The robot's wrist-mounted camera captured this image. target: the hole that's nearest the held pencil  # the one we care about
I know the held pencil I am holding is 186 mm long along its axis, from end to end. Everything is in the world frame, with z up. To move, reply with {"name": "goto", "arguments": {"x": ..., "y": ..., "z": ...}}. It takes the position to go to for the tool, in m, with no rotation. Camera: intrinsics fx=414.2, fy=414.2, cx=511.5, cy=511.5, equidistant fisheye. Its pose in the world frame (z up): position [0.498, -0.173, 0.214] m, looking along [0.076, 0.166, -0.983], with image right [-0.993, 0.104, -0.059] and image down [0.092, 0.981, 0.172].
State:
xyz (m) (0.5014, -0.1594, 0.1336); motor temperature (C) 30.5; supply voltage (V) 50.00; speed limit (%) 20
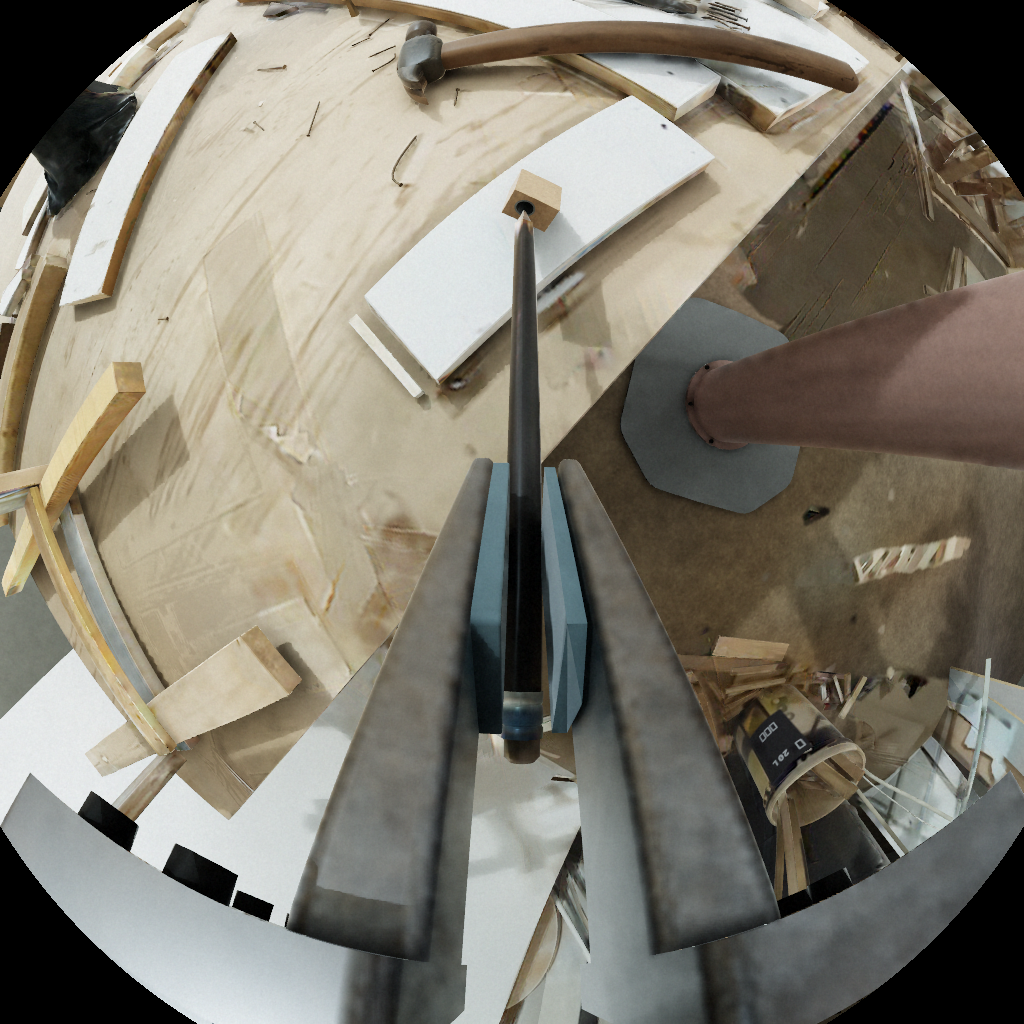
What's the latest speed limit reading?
20%
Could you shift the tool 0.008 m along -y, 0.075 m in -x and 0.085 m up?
{"name": "goto", "arguments": {"x": 0.4264, "y": -0.1674, "z": 0.2186}}
